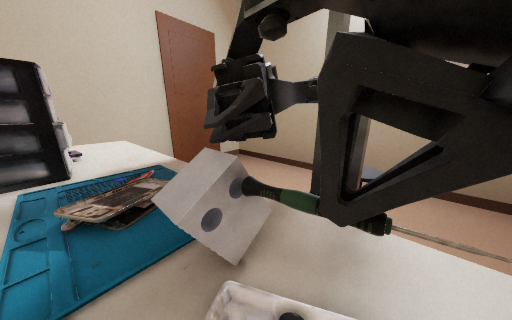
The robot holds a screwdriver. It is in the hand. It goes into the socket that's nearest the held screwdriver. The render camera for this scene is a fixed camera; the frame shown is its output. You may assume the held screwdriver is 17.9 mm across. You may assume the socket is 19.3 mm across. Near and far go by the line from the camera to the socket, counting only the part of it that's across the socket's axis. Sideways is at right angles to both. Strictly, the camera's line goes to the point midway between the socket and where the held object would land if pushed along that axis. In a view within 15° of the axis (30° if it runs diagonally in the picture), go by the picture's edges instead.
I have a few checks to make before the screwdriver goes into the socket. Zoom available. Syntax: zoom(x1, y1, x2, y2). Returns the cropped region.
zoom(220, 120, 350, 250)
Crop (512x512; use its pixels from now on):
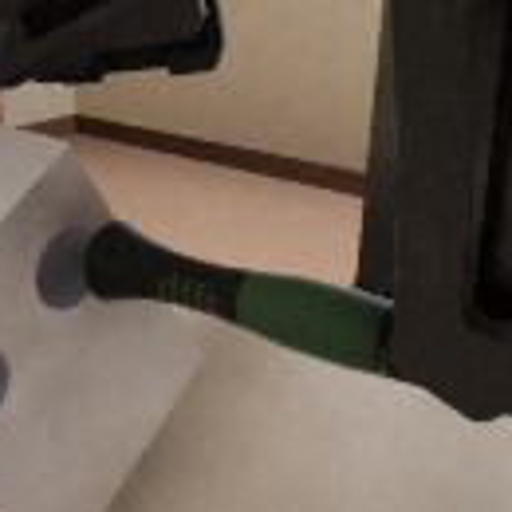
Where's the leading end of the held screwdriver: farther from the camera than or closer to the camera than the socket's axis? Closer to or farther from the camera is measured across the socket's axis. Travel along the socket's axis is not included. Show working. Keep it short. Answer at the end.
Leading end at (105,258), socket at (70,267)
Gap along the axis ≈ 3.5 mm
Pushed straight in, it lands at (94,253)
Its miss has a component of 16.4 px farther from the camera
Scale that way ≈ 3.09 px/mm
Offset = 16.4 / 3.09 = 5.3 mm
Answer: farther
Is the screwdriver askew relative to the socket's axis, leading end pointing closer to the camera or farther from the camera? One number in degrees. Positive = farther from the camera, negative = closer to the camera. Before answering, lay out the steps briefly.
Leading end at (105,258)
50 mm back along its center line: (315,318)
If it were straight, that would be at (304,341)
The difference has a component of 3.4 px farther from the camera
At about 2.48 px/mm, that's 3.4 / 2.48 = 1.4 mm
Its tail end leans asin(1.4 / 50) = 2° that way, so its leading end points closer to the camera
Answer: -2
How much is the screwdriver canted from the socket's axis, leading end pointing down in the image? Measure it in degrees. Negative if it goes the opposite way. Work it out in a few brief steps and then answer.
Leading end at (105,258)
50 mm back along its center line: (315,318)
If it were straight, that would be at (304,341)
The difference has a component of 25.6 px up in the image
At about 5.77 px/mm, that's 25.6 / 5.77 = 4.4 mm
Its tail end leans asin(4.4 / 50) = 5° that way, so its leading end points down in the image
Answer: +5
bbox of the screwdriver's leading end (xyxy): [78, 219, 130, 296]
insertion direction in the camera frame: [-0.73, -0.19, 0.66]
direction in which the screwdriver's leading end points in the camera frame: [-0.77, -0.12, 0.62]
